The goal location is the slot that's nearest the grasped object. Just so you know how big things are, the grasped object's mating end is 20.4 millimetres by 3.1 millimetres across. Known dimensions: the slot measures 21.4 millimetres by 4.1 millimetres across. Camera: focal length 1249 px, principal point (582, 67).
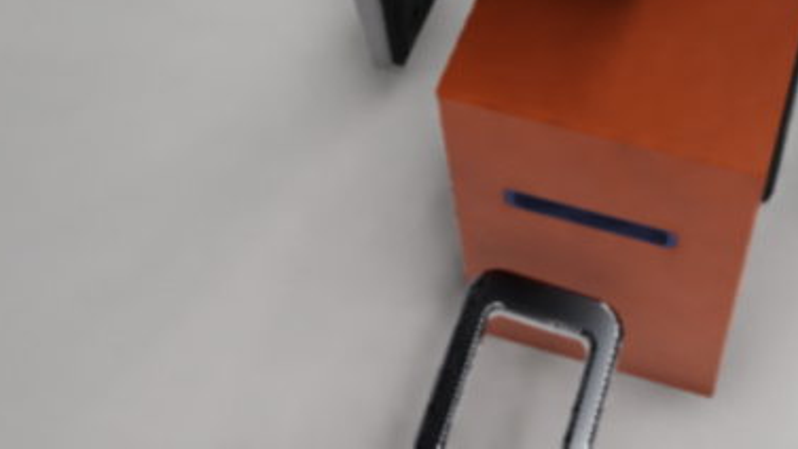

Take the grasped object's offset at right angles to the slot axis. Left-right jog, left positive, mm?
-1.7 mm

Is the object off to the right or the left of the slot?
It's off to the left.

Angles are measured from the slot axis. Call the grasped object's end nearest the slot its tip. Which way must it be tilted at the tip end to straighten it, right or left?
right

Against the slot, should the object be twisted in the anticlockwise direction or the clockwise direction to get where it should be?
anticlockwise

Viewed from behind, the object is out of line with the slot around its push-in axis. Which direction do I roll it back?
Counterclockwise

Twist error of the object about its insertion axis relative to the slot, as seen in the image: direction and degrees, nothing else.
clockwise 9.5°

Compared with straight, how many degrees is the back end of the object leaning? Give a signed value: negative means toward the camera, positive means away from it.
+2.7°

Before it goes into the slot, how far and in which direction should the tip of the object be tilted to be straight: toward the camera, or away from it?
2.7° away from the camera

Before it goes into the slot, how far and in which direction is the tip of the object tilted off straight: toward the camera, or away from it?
2.7° toward the camera

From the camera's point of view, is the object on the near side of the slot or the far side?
The near side.

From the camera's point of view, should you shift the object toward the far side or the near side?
The far side
